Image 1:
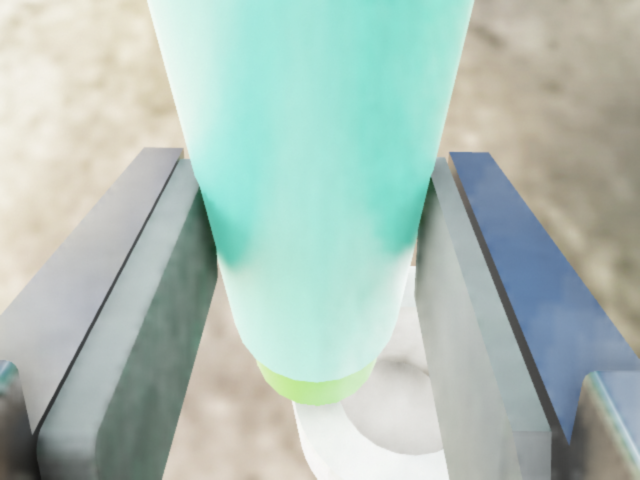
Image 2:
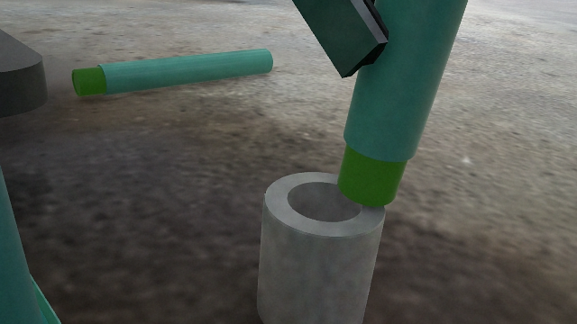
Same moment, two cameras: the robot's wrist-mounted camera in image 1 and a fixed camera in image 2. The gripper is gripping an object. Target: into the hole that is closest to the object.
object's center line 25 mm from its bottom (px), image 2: (385, 123)
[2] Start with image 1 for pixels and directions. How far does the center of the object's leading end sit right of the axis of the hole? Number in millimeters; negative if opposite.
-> -15.3
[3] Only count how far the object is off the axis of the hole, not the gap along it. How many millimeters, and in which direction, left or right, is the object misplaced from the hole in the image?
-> 15.3 mm, left
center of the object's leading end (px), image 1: (316, 347)
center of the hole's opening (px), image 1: (410, 378)
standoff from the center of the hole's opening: 1.0 mm
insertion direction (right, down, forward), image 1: [0.00, 0.38, 0.92]
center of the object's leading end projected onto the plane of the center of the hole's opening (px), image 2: (365, 192)
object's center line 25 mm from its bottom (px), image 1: (315, 282)
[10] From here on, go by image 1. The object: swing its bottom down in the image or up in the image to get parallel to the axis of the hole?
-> up
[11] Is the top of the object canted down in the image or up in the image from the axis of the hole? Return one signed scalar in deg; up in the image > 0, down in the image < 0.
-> 6
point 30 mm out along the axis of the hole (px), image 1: (437, 327)
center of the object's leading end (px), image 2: (365, 189)
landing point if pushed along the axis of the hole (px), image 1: (316, 348)
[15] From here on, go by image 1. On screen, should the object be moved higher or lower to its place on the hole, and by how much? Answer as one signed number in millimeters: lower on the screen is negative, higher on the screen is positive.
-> -4.9 mm
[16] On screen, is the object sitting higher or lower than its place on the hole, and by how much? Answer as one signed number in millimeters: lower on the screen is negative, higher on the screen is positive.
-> +4.9 mm
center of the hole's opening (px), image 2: (324, 200)
